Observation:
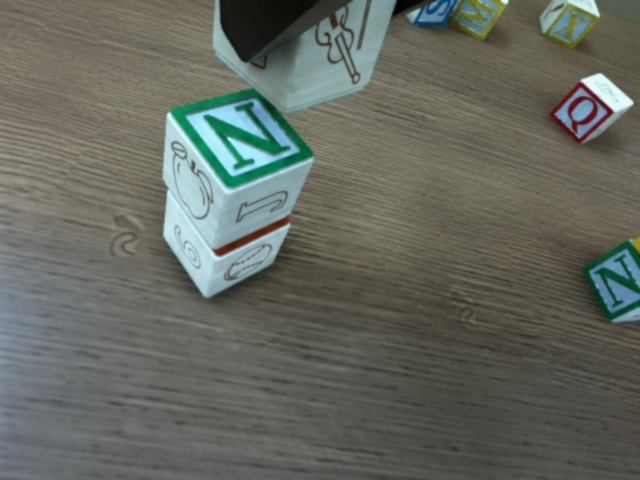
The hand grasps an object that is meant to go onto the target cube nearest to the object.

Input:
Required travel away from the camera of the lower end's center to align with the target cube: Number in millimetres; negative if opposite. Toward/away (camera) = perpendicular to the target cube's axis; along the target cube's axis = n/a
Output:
-11.2
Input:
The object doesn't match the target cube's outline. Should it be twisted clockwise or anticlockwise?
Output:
clockwise
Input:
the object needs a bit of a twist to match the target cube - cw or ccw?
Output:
cw
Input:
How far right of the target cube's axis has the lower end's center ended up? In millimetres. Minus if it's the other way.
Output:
7.2
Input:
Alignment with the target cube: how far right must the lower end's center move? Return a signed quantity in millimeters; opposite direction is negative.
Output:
-7.2
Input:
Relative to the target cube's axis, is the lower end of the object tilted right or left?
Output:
right
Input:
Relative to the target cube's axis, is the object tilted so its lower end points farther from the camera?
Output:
no
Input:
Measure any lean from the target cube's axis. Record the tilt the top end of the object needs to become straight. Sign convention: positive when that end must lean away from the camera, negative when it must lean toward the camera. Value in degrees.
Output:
-7°
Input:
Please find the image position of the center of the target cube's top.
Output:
(244, 132)
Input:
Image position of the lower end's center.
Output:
(291, 71)
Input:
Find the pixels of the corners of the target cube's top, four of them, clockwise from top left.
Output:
(167, 108), (257, 86), (316, 155), (228, 189)
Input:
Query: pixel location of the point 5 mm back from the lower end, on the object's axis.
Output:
(294, 53)
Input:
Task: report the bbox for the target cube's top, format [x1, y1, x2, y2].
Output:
[167, 86, 316, 189]
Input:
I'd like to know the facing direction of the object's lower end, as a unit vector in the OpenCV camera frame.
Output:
[-0.23, 0.65, 0.73]
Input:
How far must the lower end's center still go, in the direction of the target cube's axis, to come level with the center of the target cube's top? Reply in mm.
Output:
15.1 mm
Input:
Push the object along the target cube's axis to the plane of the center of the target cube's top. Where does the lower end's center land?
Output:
(277, 114)
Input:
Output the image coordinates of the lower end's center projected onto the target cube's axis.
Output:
(255, 88)
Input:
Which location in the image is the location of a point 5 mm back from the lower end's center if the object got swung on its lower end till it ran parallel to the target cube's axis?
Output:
(296, 55)
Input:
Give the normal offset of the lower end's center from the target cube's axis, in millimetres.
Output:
13.4
